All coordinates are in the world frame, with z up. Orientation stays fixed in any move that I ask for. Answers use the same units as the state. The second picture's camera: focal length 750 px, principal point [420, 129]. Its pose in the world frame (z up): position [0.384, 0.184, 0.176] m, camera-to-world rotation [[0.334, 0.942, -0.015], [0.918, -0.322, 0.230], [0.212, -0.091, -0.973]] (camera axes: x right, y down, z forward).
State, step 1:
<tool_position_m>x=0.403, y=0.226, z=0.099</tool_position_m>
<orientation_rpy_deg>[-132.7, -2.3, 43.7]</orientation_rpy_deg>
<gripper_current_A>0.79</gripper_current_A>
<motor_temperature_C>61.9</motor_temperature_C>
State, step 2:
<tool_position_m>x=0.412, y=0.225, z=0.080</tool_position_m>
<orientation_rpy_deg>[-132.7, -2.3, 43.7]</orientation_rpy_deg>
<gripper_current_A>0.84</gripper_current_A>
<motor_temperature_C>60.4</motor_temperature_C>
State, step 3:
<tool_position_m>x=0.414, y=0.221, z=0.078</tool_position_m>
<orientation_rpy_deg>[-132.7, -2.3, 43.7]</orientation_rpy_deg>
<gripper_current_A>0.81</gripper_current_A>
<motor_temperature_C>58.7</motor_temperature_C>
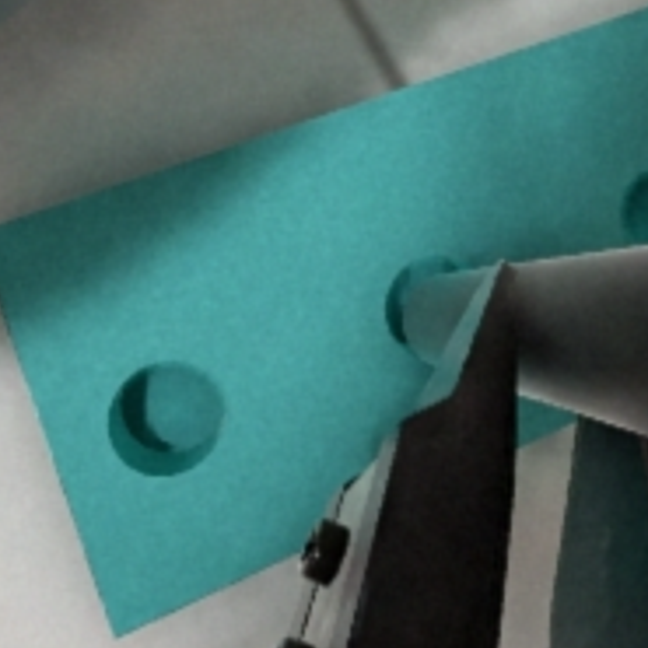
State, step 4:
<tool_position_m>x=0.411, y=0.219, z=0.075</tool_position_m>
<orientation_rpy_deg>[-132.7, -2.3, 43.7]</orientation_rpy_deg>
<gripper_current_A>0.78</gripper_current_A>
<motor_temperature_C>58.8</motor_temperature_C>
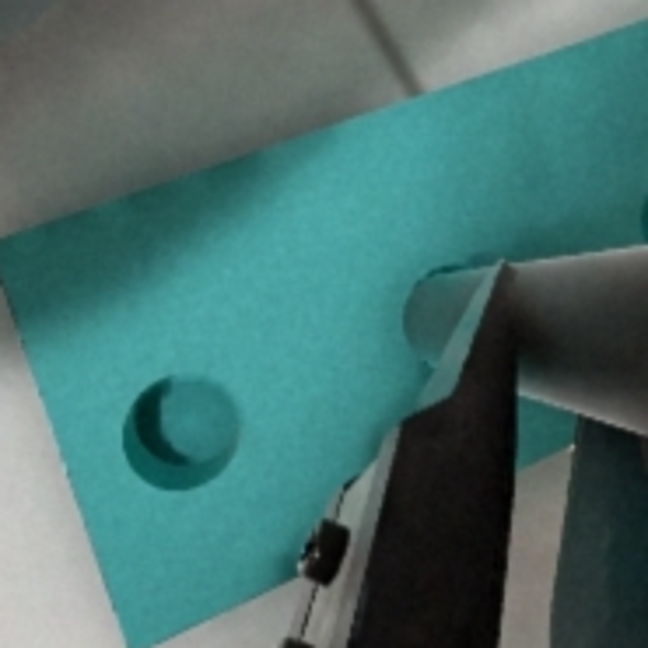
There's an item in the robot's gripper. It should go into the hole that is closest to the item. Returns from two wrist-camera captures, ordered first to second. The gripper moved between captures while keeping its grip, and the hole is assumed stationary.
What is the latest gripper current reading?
0.78 A
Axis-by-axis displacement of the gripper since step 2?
x=-0.001, y=-0.006, z=-0.005
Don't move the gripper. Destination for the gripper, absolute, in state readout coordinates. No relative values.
x=0.411, y=0.219, z=0.075
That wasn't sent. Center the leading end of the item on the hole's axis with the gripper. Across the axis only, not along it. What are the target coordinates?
x=0.412, y=0.222, z=0.075
